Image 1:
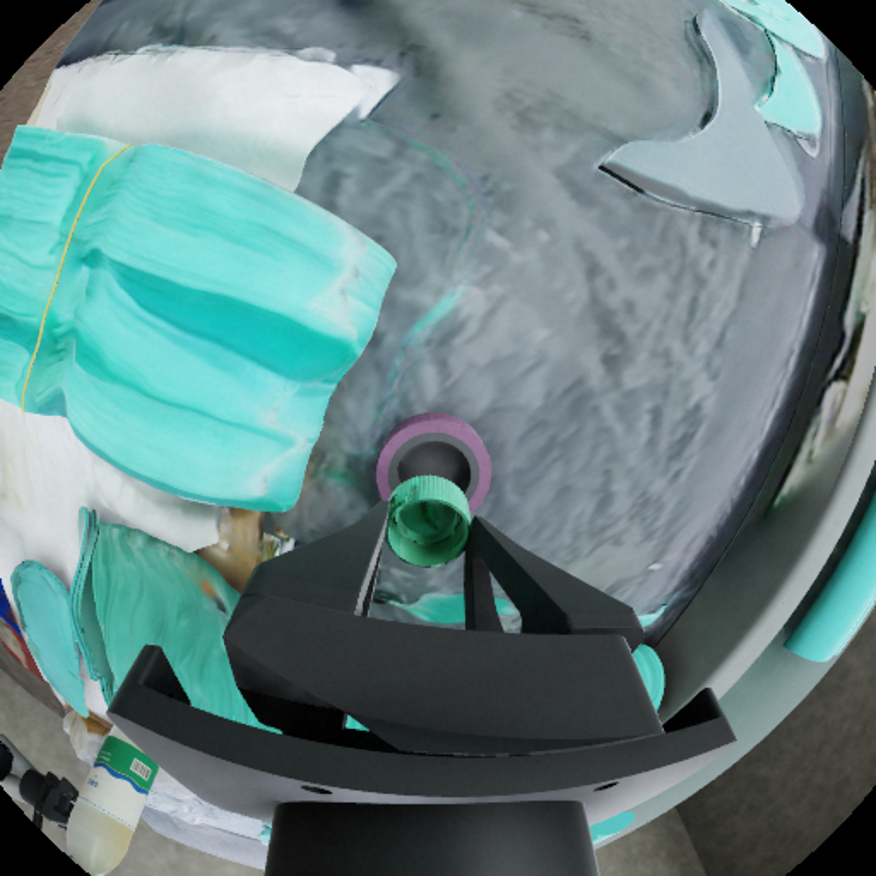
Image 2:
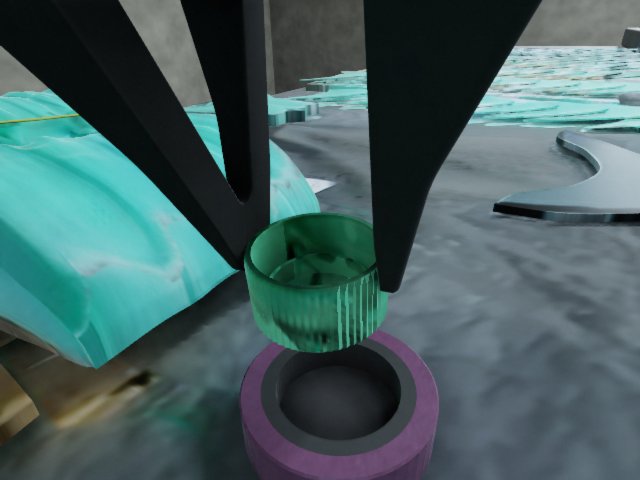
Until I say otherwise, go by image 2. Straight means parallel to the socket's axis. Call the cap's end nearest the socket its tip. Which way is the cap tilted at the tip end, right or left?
Right
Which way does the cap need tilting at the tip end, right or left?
Left
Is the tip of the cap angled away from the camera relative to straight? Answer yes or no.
yes
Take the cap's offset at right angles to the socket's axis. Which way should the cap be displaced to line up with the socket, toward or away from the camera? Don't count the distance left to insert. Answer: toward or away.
away
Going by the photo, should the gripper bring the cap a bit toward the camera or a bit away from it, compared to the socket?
A bit away from the camera, 2 mm.
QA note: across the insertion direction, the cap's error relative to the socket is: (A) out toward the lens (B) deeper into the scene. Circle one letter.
A
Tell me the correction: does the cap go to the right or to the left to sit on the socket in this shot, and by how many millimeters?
To the right, 4 millimeters
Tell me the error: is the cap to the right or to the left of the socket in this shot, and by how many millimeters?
To the left, 4 millimeters
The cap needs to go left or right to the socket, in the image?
Right
